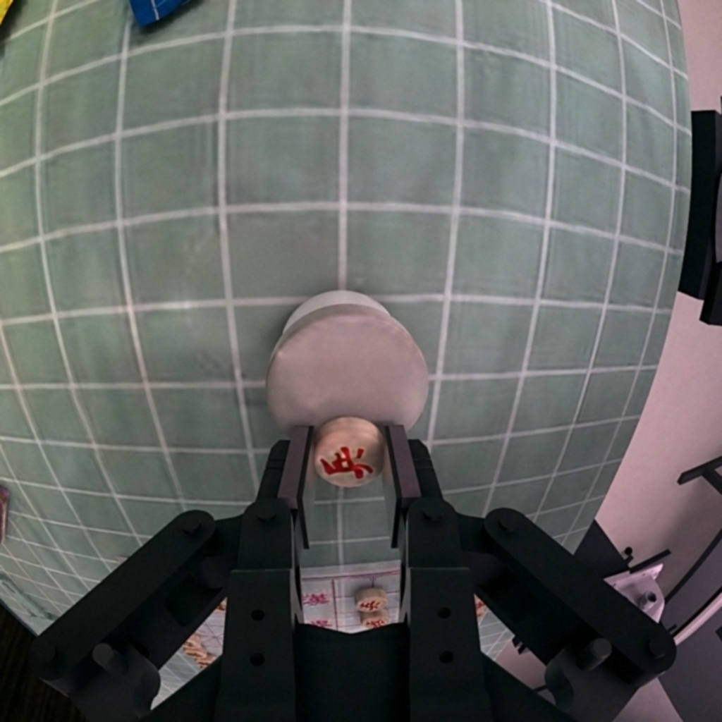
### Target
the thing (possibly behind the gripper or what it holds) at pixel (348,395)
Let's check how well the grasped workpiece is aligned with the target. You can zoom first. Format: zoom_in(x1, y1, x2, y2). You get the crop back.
zoom_in(240, 270, 580, 610)
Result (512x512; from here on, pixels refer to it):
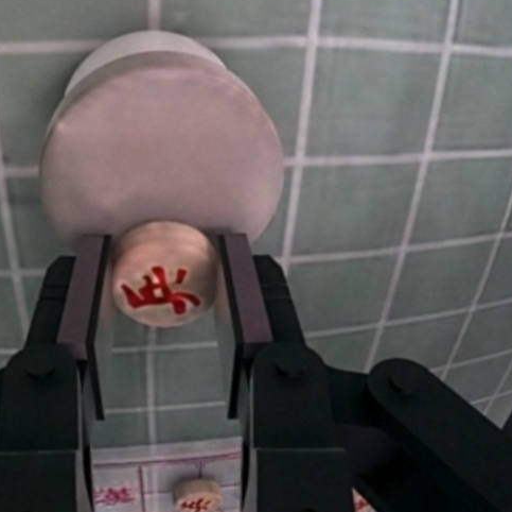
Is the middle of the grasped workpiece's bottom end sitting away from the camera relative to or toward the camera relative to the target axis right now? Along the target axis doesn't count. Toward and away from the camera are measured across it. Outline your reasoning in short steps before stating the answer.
Leading end at (164, 262), target at (164, 189)
Gap along the axis ≈ 1.7 mm
Pushed straight on, it lands at (163, 258)
Its miss has a component of 68.1 px away from the camera
Scale that way ≈ 3.62 px/mm
Offset = 68.1 / 3.62 = 18.8 mm
=> away
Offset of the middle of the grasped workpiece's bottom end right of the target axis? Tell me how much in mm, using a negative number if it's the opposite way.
-2.6
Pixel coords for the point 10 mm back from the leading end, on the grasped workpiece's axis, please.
(164, 289)
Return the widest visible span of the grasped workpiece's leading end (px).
105 px
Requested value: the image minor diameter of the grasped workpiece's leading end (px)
83 px
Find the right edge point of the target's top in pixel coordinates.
(284, 169)
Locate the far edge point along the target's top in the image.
(178, 284)
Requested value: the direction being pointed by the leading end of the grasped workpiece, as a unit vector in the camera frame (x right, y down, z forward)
[-0.03, -0.42, 0.91]
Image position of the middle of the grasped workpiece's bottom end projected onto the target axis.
(164, 192)
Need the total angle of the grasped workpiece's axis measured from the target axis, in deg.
5°
